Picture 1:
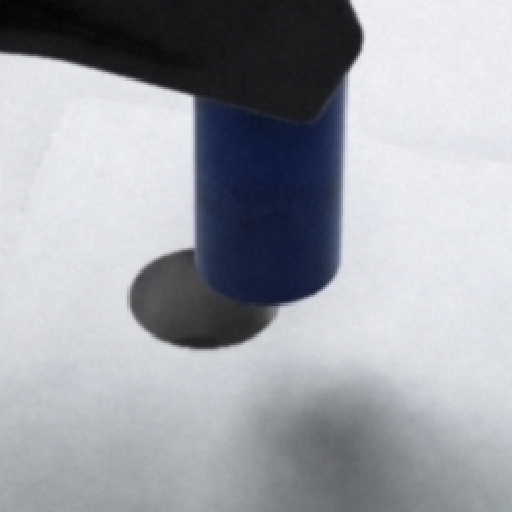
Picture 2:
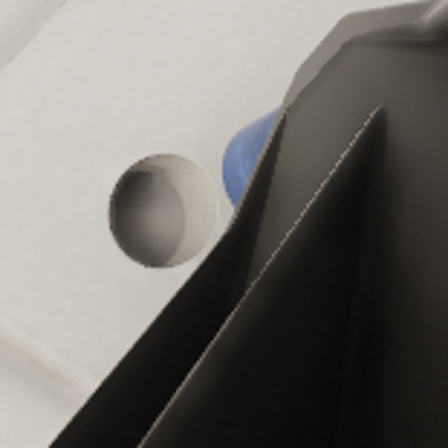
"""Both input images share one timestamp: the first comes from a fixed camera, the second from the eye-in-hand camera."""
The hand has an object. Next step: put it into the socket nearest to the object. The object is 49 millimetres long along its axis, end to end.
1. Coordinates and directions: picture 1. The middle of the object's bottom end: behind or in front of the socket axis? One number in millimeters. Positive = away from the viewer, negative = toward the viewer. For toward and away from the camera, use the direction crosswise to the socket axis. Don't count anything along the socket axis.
-9.2

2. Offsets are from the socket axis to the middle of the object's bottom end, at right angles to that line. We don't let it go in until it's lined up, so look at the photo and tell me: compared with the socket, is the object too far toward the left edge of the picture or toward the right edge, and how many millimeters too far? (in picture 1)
Toward the right edge, 6.9 mm

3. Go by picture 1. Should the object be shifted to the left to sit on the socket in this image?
Yes
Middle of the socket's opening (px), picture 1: (204, 296)
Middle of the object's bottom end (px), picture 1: (268, 260)
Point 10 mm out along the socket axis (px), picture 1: (204, 229)
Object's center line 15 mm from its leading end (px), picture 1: (269, 150)
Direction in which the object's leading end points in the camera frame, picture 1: [-0.02, 0.77, 0.64]
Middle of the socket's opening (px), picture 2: (165, 209)
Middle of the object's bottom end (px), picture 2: (270, 174)
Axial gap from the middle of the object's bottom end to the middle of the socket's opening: 13.6 mm
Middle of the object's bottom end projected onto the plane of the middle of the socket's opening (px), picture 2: (235, 189)
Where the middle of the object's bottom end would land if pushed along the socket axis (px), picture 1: (267, 353)
